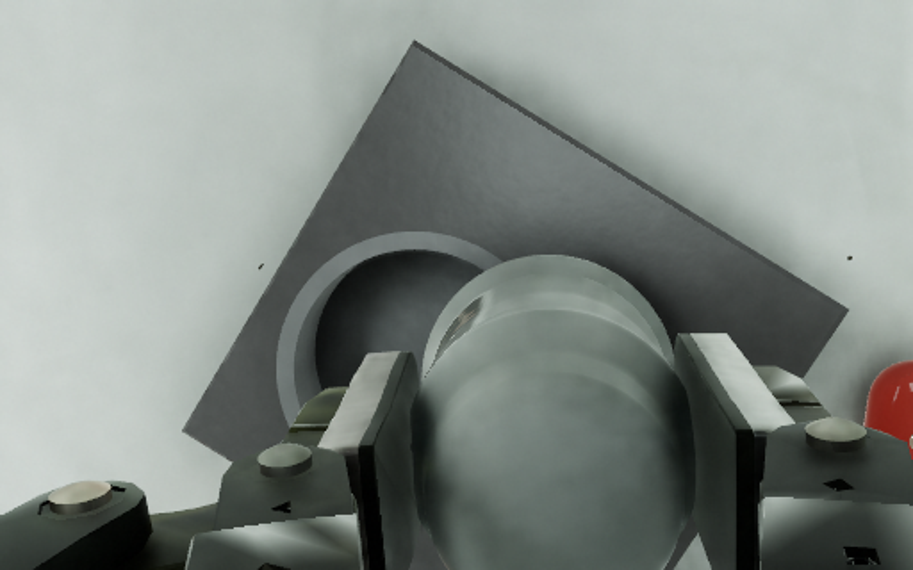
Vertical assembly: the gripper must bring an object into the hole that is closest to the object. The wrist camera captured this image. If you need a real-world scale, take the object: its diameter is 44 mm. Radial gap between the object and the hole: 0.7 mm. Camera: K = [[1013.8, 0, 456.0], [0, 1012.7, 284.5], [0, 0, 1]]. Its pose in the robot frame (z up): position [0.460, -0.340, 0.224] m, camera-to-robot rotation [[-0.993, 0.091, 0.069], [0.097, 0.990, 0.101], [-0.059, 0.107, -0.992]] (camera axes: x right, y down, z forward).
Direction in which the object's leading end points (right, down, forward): [0.08, -0.11, 0.99]
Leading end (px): (547, 378)
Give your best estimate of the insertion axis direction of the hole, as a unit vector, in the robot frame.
[0.00, 0.00, -1.00]
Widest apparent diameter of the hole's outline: 247 px
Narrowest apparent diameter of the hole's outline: 240 px
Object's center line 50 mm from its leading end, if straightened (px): (559, 456)
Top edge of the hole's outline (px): (415, 249)
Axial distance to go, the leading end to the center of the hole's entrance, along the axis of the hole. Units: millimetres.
Can't tell exactly from nearly end-on: probably 0 to 11 mm. A look from the side would settle it.
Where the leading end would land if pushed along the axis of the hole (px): (546, 371)
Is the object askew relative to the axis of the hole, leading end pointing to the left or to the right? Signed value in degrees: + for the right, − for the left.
1.2
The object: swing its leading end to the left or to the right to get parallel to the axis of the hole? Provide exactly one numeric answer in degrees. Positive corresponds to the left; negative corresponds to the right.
1.2
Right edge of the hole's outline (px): (539, 373)
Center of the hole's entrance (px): (415, 372)
